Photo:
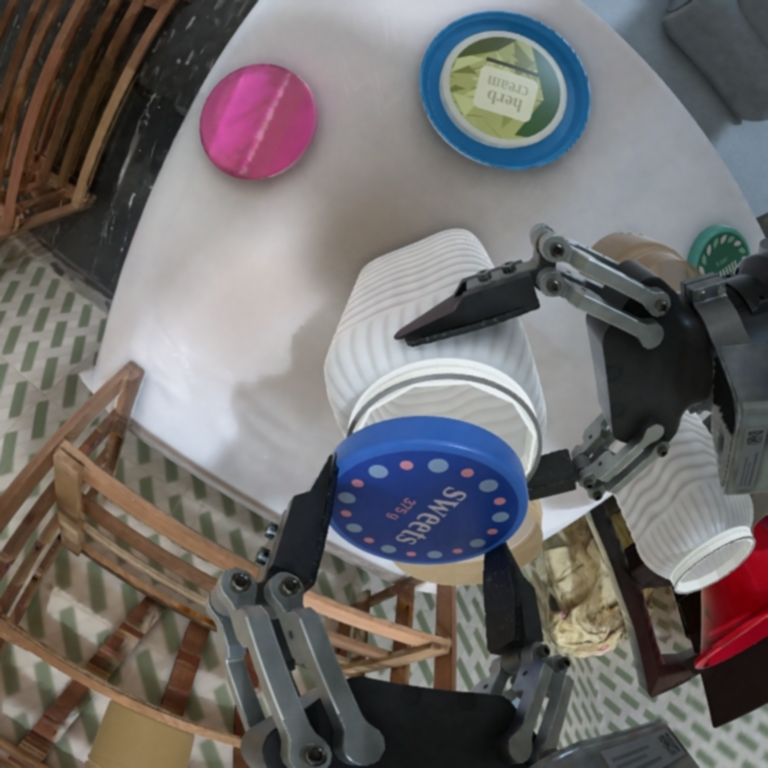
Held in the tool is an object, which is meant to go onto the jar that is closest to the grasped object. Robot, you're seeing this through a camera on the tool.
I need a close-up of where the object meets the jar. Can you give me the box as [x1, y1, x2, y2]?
[240, 290, 590, 640]
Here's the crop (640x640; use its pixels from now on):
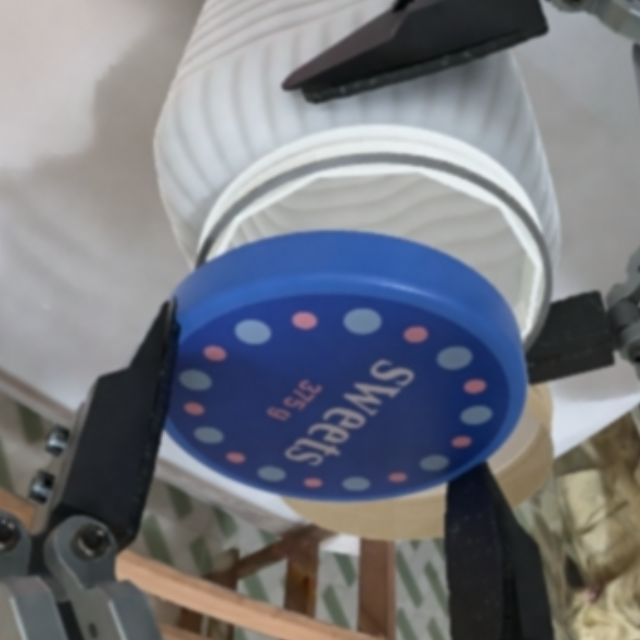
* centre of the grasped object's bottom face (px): (336, 371)
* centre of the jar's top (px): (373, 311)
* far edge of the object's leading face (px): (340, 466)
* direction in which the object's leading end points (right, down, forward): [0.11, -0.58, 0.81]
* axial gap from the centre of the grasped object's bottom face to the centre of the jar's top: 7.6 mm
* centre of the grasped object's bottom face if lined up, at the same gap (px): (374, 335)
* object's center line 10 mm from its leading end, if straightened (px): (336, 404)
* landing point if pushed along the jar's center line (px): (337, 348)
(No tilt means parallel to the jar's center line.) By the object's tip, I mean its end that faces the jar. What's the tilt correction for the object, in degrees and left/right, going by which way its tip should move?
2° left
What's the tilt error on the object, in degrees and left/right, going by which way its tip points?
2° right
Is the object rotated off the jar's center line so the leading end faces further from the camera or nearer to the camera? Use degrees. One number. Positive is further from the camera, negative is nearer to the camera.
-2
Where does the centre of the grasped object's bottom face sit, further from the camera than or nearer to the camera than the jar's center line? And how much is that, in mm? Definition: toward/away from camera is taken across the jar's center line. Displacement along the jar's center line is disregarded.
further, 12.3 mm
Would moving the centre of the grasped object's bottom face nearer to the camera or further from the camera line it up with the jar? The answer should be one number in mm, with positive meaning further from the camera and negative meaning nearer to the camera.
-12.3
